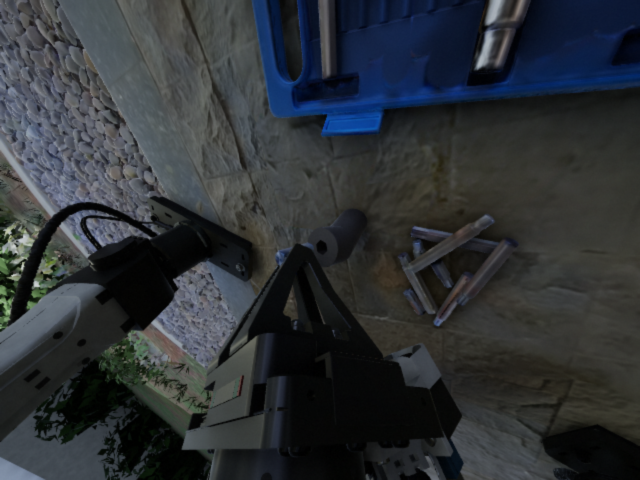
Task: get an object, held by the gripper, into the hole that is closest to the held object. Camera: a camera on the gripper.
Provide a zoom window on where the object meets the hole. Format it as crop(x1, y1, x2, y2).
crop(250, 180, 350, 280)
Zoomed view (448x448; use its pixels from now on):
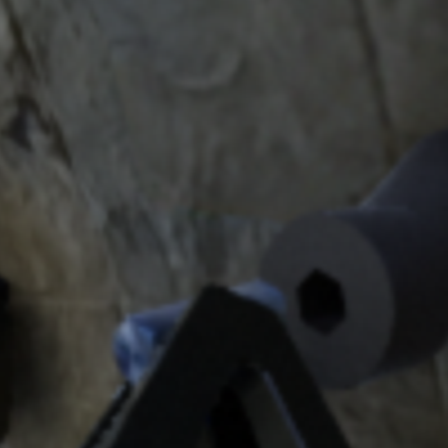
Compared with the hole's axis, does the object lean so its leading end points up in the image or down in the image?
Up
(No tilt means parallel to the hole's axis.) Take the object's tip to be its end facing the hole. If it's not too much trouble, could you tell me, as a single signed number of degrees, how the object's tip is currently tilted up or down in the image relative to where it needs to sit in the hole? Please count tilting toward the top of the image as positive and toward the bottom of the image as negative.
+4°
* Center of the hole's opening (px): (320, 302)
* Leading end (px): (267, 310)
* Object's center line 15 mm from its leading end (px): (204, 331)
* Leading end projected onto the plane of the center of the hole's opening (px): (320, 299)
